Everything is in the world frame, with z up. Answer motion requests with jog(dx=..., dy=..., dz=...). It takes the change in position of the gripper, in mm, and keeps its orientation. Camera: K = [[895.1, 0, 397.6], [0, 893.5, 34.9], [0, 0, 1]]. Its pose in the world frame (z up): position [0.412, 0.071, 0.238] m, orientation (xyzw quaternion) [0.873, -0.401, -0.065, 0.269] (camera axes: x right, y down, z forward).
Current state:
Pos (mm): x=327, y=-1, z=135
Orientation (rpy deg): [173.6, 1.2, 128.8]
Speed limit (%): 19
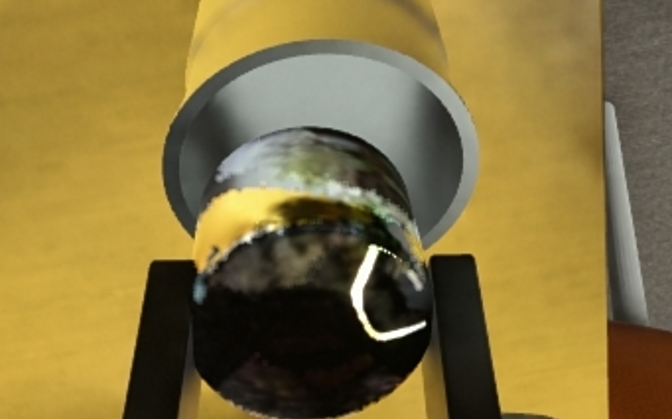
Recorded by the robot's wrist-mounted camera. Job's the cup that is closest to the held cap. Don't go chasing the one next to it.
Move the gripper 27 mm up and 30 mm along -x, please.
jog(dx=-30, dy=0, dz=27)
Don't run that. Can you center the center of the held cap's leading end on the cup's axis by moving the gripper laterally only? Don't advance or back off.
jog(dx=6, dy=0, dz=0)
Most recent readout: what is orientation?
[173.6, 1.2, 128.8]
